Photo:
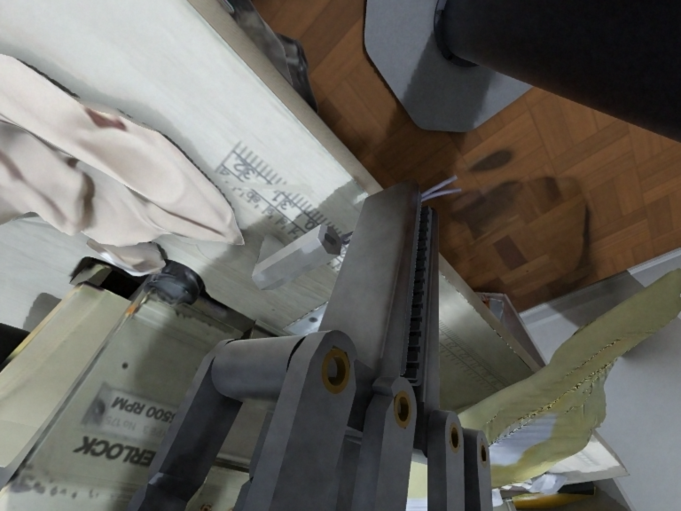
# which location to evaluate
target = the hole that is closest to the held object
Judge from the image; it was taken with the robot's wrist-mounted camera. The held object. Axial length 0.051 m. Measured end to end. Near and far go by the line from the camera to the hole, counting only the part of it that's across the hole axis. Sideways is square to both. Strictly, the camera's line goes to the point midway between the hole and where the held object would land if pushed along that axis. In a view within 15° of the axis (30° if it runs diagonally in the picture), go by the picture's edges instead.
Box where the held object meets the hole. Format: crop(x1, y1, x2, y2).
crop(300, 210, 400, 310)
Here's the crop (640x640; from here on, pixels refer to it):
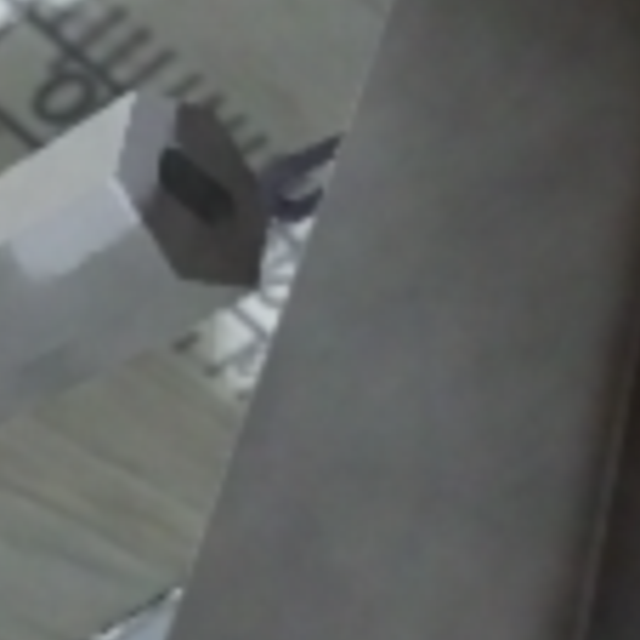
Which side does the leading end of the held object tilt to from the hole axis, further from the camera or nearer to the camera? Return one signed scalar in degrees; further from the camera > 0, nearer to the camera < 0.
-7
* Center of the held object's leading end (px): (265, 207)
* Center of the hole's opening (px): (197, 191)
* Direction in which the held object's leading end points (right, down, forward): [-0.78, 0.40, 0.49]
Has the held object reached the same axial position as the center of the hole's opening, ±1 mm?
No
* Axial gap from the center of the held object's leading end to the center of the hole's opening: 3.9 mm
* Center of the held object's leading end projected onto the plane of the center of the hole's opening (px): (223, 230)
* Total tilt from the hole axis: 7 degrees
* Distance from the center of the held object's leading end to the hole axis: 3.2 mm
